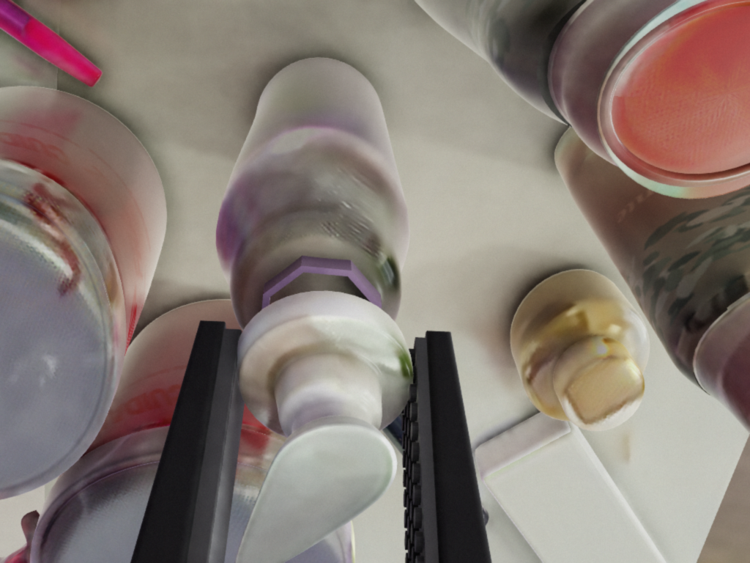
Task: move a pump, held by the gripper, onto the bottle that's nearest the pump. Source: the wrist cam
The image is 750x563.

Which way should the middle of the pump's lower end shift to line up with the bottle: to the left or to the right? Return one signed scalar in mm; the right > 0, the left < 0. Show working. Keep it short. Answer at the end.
Leading end at (322, 356), bottle at (320, 321)
Gap along the axis ≈ 23.4 mm
Pushed straight on, it lands at (321, 298)
Its miss has a component of 1.6 px to the right
Scale that way ≈ 4.84 px/mm
Offset = 1.6 / 4.84 = 0.3 mm
Answer: -0.3
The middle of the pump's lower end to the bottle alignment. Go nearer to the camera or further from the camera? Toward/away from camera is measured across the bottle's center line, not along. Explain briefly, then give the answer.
Leading end at (322, 356), bottle at (320, 321)
Gap along the axis ≈ 23.4 mm
Pushed straight on, it lands at (321, 298)
Its miss has a component of 23.1 px nearer to the camera
Scale that way ≈ 4.29 px/mm
Offset = 23.1 / 4.29 = 5.4 mm
Answer: further
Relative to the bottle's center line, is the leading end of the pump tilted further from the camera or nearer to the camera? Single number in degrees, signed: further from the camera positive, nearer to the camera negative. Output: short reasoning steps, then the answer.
Leading end at (322, 356)
20 mm back along its center line: (323, 438)
If it were straight, that would be at (323, 419)
The difference has a component of 20.1 px further from the camera
At about 5.09 px/mm, that's 20.1 / 5.09 = 3.9 mm
Its tail end leans asin(3.9 / 20) = 11° that way, so its leading end points nearer to the camera
Answer: -11
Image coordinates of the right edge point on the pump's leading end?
(407, 354)
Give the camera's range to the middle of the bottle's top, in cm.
18.5 cm
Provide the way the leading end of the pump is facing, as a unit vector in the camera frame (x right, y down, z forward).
[-0.06, -0.60, 0.80]
